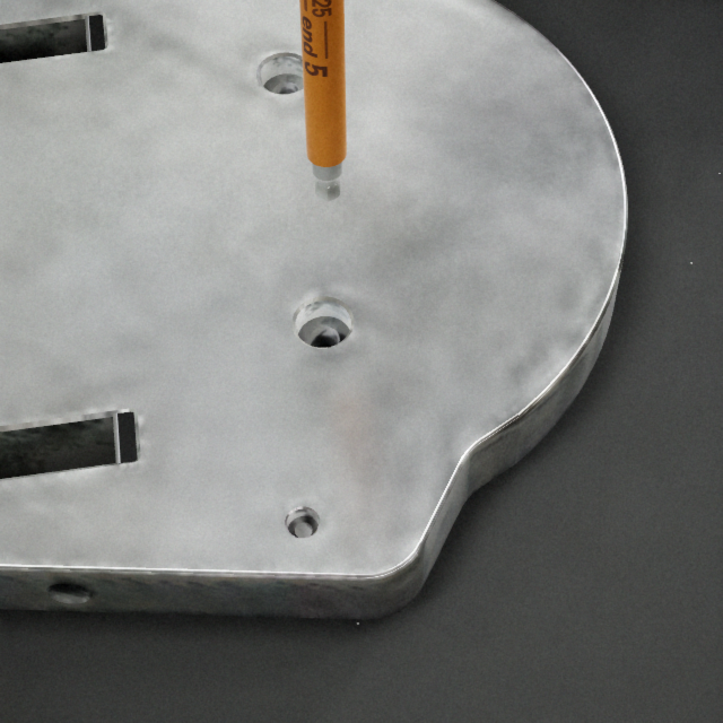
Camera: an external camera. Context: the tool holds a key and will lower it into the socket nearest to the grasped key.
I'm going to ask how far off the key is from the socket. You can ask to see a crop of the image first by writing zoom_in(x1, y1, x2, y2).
zoom_in(180, 0, 530, 350)
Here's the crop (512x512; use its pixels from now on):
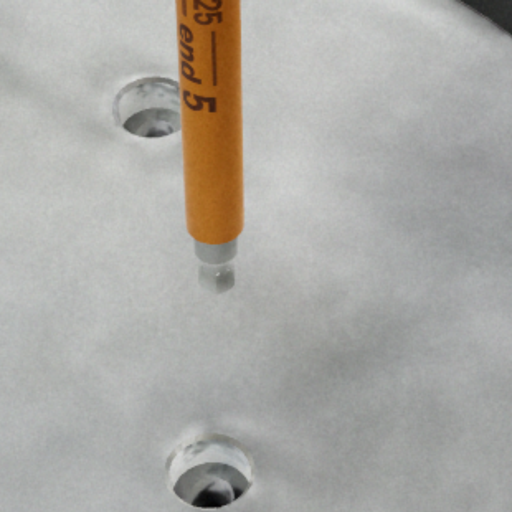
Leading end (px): (216, 284)
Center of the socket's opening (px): (209, 471)
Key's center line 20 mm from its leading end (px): (213, 176)
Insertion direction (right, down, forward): [0.03, 0.53, 0.85]
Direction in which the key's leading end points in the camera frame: [0.00, 0.60, 0.80]
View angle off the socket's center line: 34 deg
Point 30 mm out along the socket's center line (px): (198, 346)
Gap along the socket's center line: 3.1 cm
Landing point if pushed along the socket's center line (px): (226, 415)
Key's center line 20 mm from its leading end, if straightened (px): (209, 186)
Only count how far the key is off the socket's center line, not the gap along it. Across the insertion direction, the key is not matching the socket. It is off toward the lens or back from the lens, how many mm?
Back from the lens, 9 mm.
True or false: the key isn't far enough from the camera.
False
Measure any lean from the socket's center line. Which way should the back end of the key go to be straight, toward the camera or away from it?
Toward the camera, by 5°.
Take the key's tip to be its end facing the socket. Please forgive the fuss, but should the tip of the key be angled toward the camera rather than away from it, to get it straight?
No
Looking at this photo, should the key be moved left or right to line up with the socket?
It should be moved left.
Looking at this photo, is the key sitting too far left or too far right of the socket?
It's sitting too far right.
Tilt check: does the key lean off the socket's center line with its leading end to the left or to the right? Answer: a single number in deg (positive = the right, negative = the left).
-2
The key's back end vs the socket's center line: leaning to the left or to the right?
Right
